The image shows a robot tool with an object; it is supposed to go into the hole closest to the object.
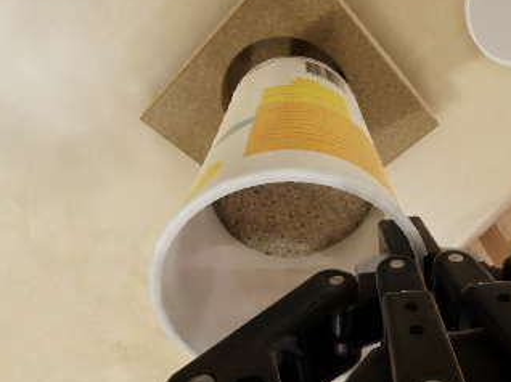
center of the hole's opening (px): [287, 104]
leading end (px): [296, 124]
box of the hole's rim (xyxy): [221, 36, 351, 160]
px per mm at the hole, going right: 1.5
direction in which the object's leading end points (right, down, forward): [-0.09, -0.53, 0.84]
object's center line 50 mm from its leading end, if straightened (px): [296, 164]
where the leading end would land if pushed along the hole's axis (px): [296, 106]

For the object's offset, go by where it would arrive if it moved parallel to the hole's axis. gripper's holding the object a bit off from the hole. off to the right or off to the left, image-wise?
to the right

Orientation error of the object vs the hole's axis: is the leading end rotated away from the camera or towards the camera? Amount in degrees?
away, 7.8 deg

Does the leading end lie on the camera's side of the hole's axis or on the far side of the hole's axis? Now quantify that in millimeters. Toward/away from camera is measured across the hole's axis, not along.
far side, 1.2 mm
